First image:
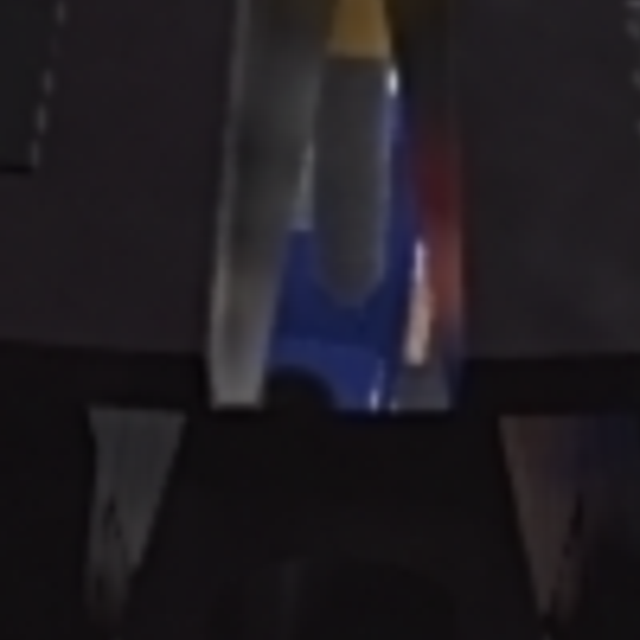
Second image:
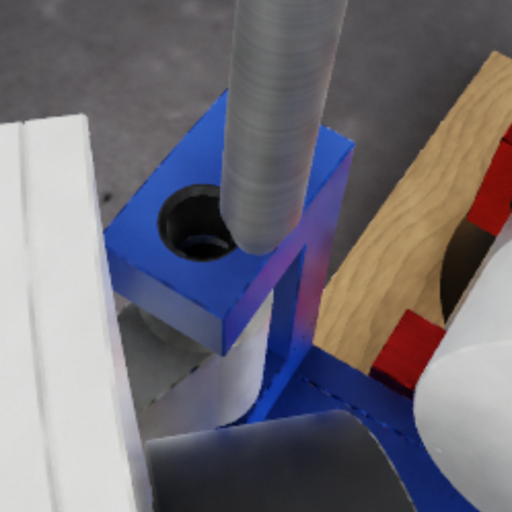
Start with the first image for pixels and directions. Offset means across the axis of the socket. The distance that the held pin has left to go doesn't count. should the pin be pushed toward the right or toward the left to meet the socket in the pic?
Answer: toward the left
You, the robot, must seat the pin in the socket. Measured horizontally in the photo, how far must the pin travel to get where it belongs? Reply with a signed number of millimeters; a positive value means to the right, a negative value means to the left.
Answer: -6.0 mm
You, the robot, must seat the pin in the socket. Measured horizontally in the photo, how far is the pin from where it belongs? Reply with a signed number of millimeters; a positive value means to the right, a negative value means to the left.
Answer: +6.0 mm
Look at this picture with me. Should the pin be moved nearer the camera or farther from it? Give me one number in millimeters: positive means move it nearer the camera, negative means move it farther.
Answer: +7.9 mm
